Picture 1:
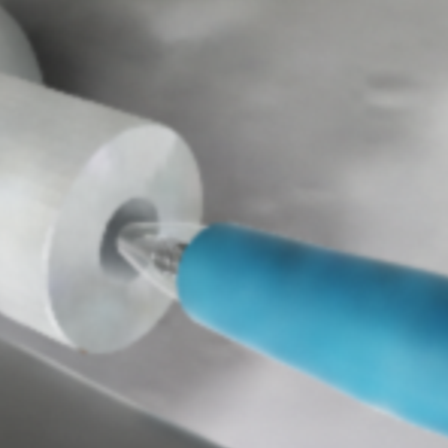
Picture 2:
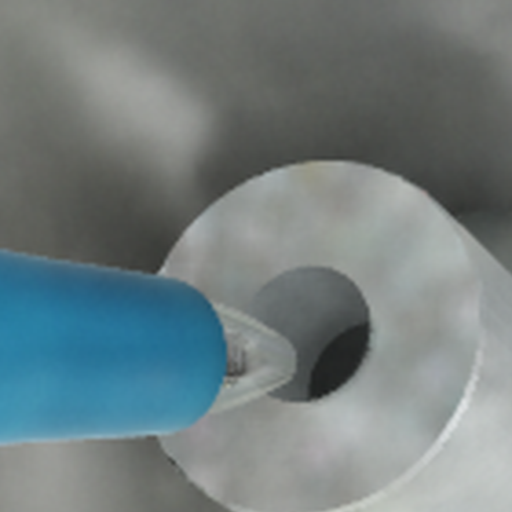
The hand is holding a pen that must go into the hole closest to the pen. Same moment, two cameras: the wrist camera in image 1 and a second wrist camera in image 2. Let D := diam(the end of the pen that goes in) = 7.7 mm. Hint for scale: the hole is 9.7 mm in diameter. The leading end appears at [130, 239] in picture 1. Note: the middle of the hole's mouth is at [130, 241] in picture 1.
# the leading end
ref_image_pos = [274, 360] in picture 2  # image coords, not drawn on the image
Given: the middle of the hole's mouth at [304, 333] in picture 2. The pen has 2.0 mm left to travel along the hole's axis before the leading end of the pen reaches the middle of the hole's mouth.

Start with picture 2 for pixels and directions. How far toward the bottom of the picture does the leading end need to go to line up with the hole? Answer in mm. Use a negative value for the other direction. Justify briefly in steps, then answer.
Leading end at [274, 360], hole at [304, 333]
Gap along the axis ≈ 2.0 mm
Pushed straight in, it lands at [286, 369]
Its miss has a component of 32.6 px toward the bottom of the picture
Scale that way ≈ 14.07 px/mm
Offset = 32.6 / 14.07 = 2.3 mm
So: -2.3
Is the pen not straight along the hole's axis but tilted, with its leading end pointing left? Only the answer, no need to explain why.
No
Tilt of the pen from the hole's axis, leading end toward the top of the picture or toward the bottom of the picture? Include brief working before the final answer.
Leading end at [274, 360]
30 mm back along its center line: [20, 348]
If it were straight, that would be at [73, 208]
The difference has a component of 120.1 px toward the bottom of the picture
At about 15.97 px/mm, that's 120.1 / 15.97 = 7.5 mm
Its rear end leans asin(7.5 / 30) = 14° that way, so its leading end points toward the top of the picture
So: Up
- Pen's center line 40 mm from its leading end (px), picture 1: [427, 349]
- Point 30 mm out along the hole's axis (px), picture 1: [377, 334]
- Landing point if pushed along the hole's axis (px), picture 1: [116, 234]
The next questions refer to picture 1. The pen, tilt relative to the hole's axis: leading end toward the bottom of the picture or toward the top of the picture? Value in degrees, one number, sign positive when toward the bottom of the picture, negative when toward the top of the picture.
0
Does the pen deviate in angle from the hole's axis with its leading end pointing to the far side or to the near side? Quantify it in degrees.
Far side, 17°
